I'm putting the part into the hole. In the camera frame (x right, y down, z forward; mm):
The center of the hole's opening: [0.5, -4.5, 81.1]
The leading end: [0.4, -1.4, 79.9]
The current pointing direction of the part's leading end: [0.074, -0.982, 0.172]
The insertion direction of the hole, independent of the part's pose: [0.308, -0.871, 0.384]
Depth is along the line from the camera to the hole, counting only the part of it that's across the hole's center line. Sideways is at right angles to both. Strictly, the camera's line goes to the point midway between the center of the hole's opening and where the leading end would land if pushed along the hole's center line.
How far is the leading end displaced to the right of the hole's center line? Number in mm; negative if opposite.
0.9
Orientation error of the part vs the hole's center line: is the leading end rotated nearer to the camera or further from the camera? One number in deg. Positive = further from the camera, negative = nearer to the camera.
-12
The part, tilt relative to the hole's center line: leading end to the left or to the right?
left
